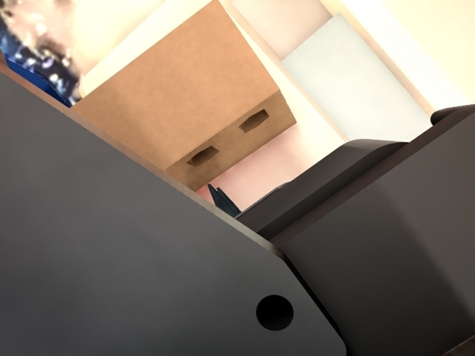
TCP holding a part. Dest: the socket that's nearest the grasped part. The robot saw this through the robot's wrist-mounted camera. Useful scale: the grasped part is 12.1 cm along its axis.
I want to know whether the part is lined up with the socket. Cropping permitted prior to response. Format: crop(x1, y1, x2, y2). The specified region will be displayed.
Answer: crop(160, 120, 260, 220)
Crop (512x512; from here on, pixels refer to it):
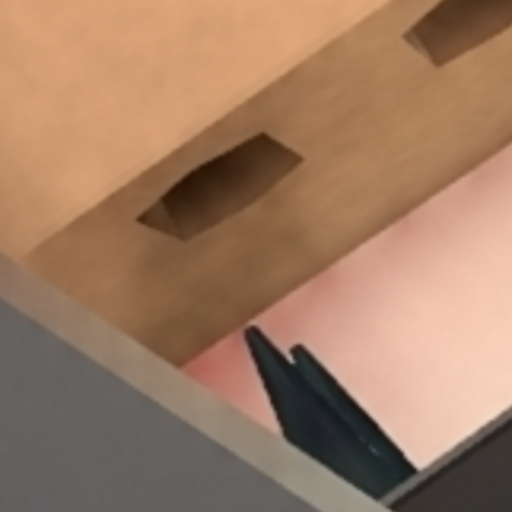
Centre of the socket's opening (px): [221, 188]
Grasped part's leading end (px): [272, 337]
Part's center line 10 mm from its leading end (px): [348, 458]
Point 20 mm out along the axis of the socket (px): [365, 423]
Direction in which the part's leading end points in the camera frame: [-0.53, -0.82, 0.24]
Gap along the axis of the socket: 0.0121 m
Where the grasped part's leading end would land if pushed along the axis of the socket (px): [185, 194]
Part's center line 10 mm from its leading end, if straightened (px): [346, 460]
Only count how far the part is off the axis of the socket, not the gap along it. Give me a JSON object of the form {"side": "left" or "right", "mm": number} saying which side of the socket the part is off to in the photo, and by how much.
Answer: {"side": "left", "mm": 2.4}
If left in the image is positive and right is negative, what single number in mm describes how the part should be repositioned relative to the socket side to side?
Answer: -2.4 mm
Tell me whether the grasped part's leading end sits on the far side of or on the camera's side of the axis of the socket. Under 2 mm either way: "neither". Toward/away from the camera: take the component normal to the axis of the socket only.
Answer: Camera's side
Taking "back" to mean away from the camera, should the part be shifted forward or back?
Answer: back
